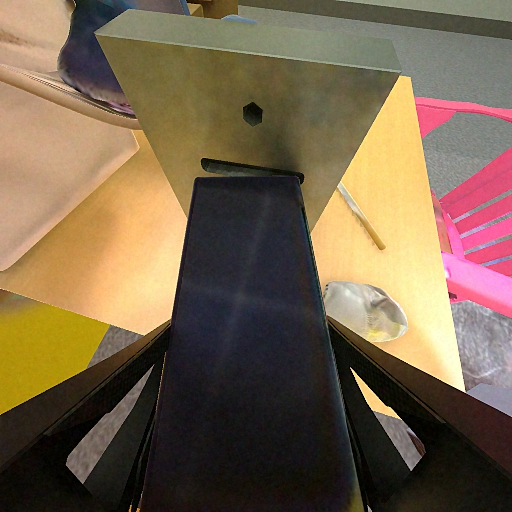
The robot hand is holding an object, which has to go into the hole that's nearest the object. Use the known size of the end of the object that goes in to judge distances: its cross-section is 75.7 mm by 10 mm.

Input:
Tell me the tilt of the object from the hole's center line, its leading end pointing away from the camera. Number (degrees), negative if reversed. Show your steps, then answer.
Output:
Leading end at (246, 179)
50 mm back along its center line: (248, 237)
If it were straight, that would be at (231, 236)
The difference has a component of 2.9 px toward the camera
At about 0.81 px/mm, that's 2.9 / 0.81 = 3.6 mm
Its back end leans asin(3.6 / 50) = 4° that way, so its leading end points away from the camera
Answer: +4
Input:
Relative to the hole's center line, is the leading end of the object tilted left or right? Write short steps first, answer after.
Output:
Leading end at (246, 179)
50 mm back along its center line: (248, 237)
If it were straight, that would be at (231, 236)
The difference has a component of 16.3 px right
At about 1.64 px/mm, that's 16.3 / 1.64 = 9.9 mm
Its back end leans asin(9.9 / 50) = 11° that way, so its leading end points left
Answer: left
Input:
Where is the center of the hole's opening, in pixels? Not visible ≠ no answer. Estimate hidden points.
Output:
(251, 172)
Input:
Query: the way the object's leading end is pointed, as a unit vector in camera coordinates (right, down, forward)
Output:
[-0.04, -0.89, 0.45]
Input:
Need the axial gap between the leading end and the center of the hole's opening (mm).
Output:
7.2 mm
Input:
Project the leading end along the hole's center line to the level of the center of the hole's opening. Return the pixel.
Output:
(248, 172)
